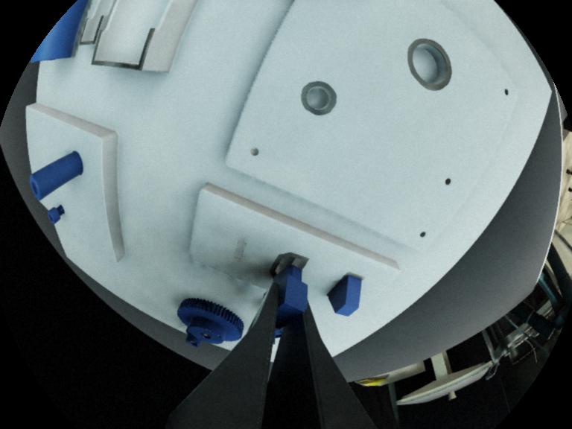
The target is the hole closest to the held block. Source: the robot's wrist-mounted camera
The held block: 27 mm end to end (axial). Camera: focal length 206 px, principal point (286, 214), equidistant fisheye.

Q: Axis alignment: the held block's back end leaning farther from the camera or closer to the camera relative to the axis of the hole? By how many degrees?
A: closer, 1°

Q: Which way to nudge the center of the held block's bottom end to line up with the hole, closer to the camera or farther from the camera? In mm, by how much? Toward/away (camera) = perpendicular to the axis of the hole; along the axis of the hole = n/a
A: closer, 2 mm
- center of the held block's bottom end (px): (286, 274)
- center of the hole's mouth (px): (286, 268)
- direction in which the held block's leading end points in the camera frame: [0.09, -0.50, 0.86]
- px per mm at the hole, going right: 1.9

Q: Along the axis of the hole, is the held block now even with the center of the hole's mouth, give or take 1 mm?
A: no
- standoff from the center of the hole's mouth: 3 mm
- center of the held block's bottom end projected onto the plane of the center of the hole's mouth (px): (287, 270)
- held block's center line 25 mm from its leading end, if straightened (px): (281, 314)
